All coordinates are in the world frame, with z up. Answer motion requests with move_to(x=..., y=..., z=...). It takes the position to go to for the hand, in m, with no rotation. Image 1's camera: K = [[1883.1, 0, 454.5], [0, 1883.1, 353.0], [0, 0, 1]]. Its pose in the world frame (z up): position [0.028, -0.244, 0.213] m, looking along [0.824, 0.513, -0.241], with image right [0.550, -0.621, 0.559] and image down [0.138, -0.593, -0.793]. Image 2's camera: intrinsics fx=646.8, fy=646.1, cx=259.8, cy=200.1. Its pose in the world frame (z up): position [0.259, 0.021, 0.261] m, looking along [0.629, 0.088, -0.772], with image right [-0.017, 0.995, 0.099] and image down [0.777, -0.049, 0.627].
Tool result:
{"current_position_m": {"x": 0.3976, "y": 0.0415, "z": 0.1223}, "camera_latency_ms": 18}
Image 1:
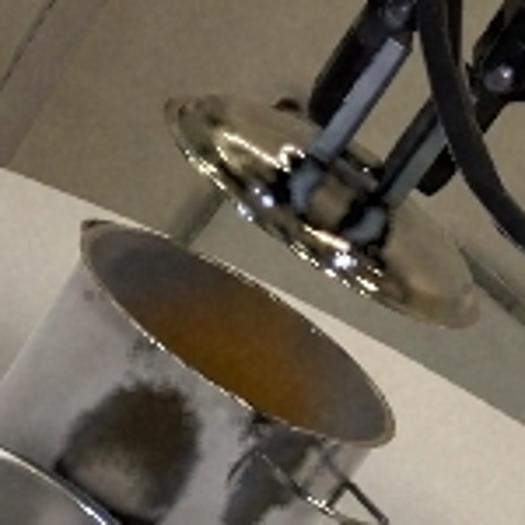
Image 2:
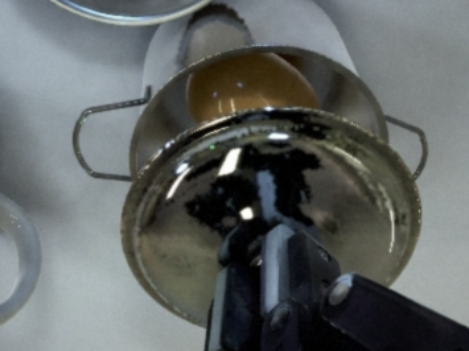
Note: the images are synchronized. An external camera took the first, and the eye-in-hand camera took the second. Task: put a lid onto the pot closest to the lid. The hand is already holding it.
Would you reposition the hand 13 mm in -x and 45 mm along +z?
move_to(x=0.3846, y=0.0415, z=0.1673)
